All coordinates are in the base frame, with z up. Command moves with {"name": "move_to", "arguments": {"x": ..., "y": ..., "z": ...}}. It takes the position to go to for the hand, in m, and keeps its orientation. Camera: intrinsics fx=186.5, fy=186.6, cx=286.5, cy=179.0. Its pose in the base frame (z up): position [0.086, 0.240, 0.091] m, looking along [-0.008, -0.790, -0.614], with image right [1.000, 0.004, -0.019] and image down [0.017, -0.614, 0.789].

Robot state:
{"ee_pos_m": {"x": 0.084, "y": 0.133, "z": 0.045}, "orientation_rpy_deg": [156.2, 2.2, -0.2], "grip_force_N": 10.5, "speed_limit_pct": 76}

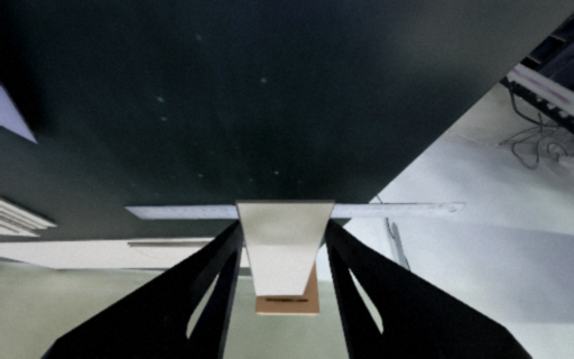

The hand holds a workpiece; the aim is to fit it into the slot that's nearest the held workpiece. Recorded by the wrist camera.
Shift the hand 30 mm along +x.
{"name": "move_to", "arguments": {"x": 0.114, "y": 0.133, "z": 0.045}}
